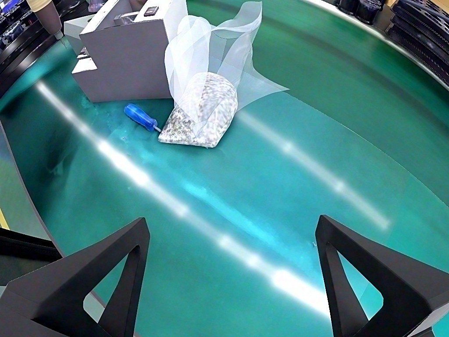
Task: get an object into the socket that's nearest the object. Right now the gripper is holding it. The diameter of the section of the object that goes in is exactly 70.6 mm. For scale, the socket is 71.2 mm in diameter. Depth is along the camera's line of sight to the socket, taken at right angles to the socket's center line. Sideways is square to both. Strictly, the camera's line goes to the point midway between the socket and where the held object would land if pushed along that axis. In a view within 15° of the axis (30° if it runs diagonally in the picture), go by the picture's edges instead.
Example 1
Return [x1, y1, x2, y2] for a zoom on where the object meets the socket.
[40, 0, 140, 100]
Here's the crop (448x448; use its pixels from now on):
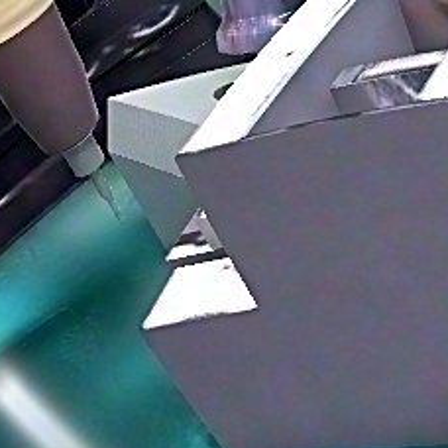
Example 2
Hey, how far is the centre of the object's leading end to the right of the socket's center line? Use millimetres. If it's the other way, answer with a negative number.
1
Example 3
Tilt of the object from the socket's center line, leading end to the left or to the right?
Right
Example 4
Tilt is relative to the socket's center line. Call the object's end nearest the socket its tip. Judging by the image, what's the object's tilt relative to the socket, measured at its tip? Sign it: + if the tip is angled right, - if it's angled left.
9.5°
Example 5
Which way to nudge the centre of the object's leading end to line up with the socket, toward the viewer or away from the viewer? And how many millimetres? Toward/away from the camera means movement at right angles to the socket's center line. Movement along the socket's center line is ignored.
Can't tell exactly from this view: probably between 9 mm away and 28 mm away. I'd look again from closer, or from another side.
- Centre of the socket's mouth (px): (276, 90)
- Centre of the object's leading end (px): (283, 38)
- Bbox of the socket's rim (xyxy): [213, 75, 339, 106]
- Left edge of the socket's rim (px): (213, 93)
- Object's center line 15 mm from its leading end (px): (281, 12)
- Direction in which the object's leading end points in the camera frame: [-0.12, 0.64, 0.76]
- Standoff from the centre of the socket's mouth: 33 mm
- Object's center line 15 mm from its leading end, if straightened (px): (286, 11)
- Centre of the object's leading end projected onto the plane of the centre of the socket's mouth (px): (278, 95)
